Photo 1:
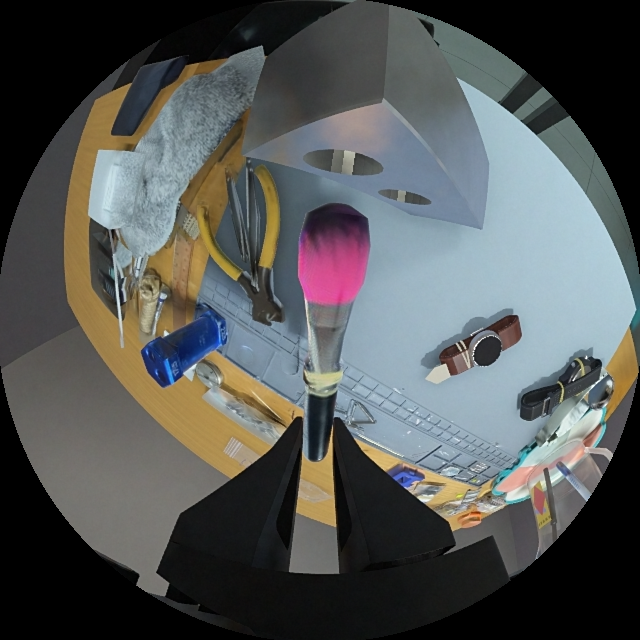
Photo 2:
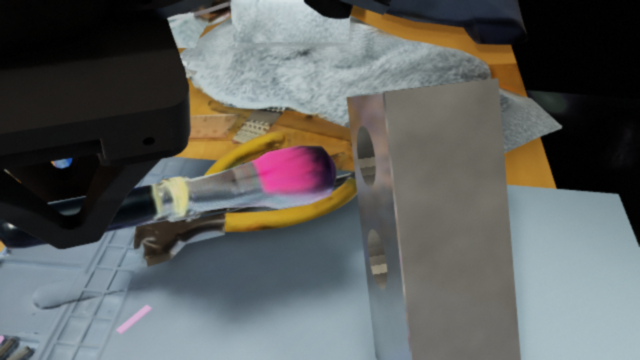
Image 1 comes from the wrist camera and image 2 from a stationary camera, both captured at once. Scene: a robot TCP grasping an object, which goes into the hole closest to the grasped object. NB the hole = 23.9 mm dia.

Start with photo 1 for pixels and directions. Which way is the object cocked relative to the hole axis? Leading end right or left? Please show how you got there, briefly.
Leading end at (337, 204)
50 mm back along its center line: (325, 346)
If it were straight, that would be at (317, 344)
The difference has a component of 8.5 px right
At about 2.68 px/mm, that's 8.5 / 2.68 = 3.2 mm
Its tail end leans asin(3.2 / 50) = 4° that way, so its leading end points left
Answer: Left
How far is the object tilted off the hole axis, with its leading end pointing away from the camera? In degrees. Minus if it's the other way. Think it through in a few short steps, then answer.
Leading end at (337, 204)
50 mm back along its center line: (325, 346)
If it were straight, that would be at (317, 344)
The difference has a component of 0.7 px closer to the camera
At about 1.3 px/mm, that's 0.7 / 1.3 = 0.5 mm
Its tail end leans asin(0.5 / 50) = 1° that way, so its leading end points farther from the camera
Answer: 1
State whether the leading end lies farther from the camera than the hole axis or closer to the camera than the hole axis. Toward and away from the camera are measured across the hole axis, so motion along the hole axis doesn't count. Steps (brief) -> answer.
Photo 1: leading end at (337, 204), hole at (343, 164)
Photo 2: leading end at (333, 169), hole at (365, 156)
Let g be the gap along the axis, d the offset away from photo 1's camera, and s the offset to the right in photo 1
s ≈ 0.1 mm
In photo 1 it looks 13.5 mm out along the axis: 0.95 g + 0.31 d = 13.5
In photo 2 it looks 3.1 mm across the axis (down is positive): 0.64 d + 0.77 s = 3.1
Solving: g = 12.7 mm, d = 4.7 mm
Answer: Farther
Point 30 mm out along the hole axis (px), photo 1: (329, 258)
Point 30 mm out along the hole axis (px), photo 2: (290, 167)
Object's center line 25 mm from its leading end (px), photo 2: (271, 180)
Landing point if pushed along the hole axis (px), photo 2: (364, 164)
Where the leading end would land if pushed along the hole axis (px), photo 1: (343, 168)
